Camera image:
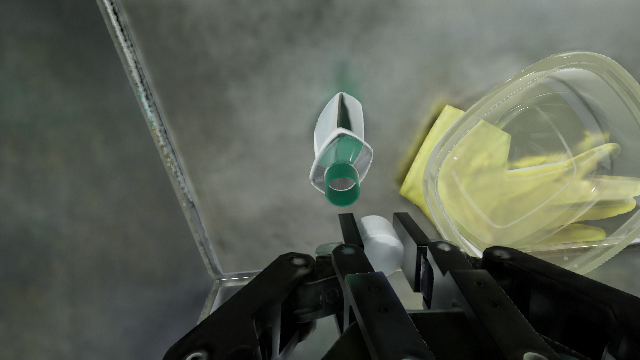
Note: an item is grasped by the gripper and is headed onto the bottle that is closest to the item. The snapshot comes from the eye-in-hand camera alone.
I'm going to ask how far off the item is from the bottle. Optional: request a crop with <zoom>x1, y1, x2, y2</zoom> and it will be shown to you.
<zoom>300, 160, 430, 290</zoom>
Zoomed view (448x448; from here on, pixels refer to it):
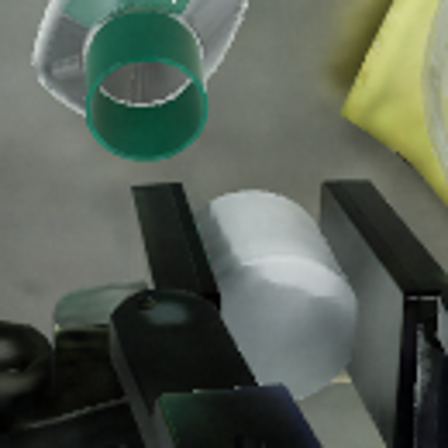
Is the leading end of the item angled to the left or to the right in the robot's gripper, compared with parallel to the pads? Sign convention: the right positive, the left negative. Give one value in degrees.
0
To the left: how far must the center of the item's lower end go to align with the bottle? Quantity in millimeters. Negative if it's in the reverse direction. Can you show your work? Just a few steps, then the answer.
Leading end at [245, 262], bottle at [146, 110]
Gap along the axis ≈ 30.1 mm
Pushed straight on, it lands at [225, 147]
Its miss has a component of 73.9 px to the right
Scale that way ≈ 6.09 px/mm
Offset = 73.9 / 6.09 = 12.1 mm
=> 12.1
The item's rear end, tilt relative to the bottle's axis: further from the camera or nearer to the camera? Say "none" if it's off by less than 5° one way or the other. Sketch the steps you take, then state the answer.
If it were straight, the item would be seen about 39° from end-on
It's seen about 32° from end-on
Its rear end leans 39 - 32 = 7° nearer to the camera, so its leading end points further from the camera
=> nearer
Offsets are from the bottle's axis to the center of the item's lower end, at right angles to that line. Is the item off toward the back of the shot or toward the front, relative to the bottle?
Toward the back
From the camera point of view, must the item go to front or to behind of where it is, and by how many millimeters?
To front, 9.0 mm
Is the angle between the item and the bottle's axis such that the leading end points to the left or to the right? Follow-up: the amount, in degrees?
left, 6°
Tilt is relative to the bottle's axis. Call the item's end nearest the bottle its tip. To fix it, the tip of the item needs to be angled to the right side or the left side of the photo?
It needs to be angled to the right side.
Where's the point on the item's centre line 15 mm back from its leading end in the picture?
[269, 319]
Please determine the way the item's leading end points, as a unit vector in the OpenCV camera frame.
[-0.07, -0.35, 0.94]
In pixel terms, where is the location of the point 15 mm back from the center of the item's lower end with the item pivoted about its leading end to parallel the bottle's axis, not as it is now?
[258, 333]
